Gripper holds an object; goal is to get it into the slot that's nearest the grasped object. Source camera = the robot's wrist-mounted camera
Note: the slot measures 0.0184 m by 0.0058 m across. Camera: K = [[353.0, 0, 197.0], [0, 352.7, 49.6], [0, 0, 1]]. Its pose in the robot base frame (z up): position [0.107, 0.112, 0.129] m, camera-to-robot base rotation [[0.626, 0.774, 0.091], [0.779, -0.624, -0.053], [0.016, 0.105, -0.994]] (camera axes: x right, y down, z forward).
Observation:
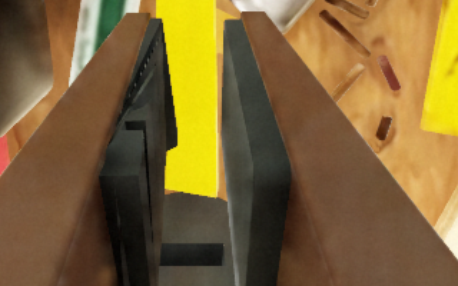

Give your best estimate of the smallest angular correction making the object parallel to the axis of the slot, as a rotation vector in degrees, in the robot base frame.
[0, 0, 0]

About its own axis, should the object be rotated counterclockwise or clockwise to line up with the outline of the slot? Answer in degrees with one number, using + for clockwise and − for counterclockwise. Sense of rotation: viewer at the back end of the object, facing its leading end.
-11.7

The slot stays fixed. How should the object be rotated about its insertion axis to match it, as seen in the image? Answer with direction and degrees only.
counterclockwise 11.7 degrees

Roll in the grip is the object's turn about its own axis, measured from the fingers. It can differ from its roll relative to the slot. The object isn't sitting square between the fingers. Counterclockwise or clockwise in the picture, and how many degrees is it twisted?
Clockwise, 11.2°

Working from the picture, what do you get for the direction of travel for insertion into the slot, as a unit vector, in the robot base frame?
[0.73, -0.60, -0.34]

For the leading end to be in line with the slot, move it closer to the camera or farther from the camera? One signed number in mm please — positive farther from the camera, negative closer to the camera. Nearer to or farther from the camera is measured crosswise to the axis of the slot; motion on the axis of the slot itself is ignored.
-4.3

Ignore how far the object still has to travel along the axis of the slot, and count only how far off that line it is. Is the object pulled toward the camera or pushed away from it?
pushed

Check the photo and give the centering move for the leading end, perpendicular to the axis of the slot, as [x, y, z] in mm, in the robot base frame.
[1.5, -0.5, 4.1]
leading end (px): (185, 188)
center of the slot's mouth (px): (187, 254)
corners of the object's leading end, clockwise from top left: (156, 179), (218, 189), (216, 197), (153, 186)
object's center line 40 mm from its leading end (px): (186, 30)
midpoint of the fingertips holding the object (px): (196, 81)
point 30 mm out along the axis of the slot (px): (187, 161)
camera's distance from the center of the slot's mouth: 10.1 cm
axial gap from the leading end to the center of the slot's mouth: 17.7 mm
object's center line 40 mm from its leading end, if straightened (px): (185, 31)
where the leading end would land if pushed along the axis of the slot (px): (185, 238)
